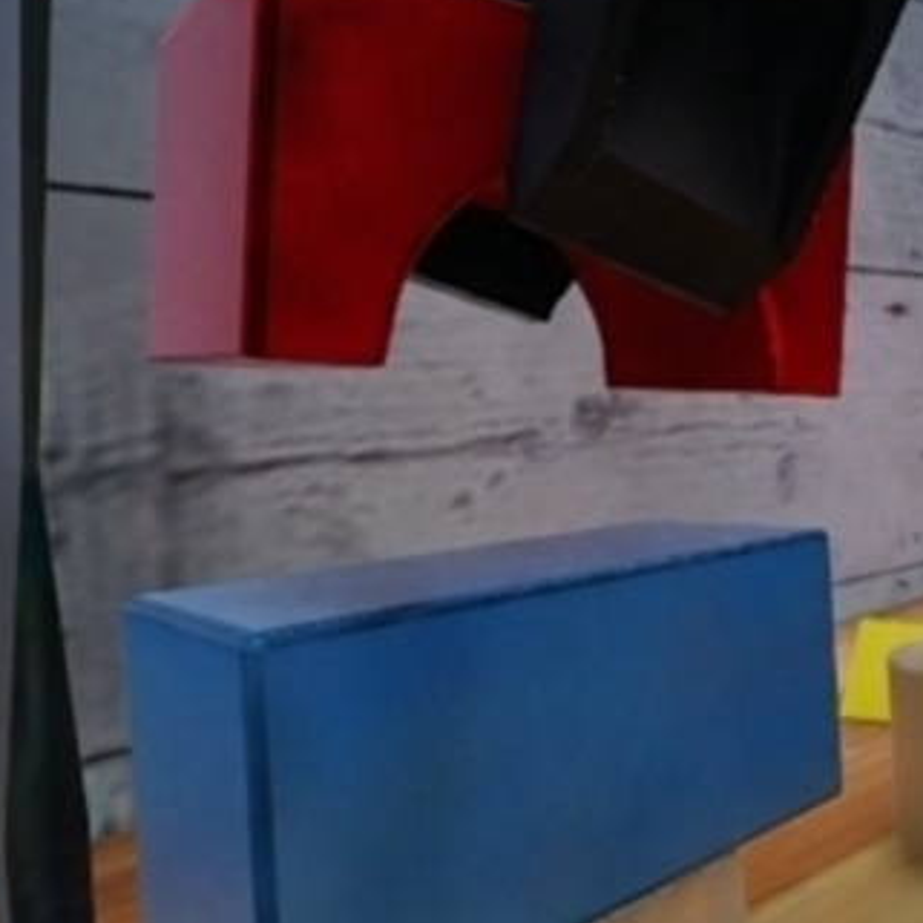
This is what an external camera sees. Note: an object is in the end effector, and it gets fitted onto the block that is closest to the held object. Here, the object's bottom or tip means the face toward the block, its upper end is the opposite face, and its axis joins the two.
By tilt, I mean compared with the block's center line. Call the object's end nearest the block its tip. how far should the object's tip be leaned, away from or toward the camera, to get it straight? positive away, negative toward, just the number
-2°

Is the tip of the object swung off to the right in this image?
No.

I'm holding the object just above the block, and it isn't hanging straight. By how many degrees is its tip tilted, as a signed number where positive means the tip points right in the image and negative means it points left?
-6°

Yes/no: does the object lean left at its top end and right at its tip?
no

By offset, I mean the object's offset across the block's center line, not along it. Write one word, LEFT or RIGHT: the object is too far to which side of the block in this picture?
RIGHT

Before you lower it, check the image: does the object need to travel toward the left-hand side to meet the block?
Yes
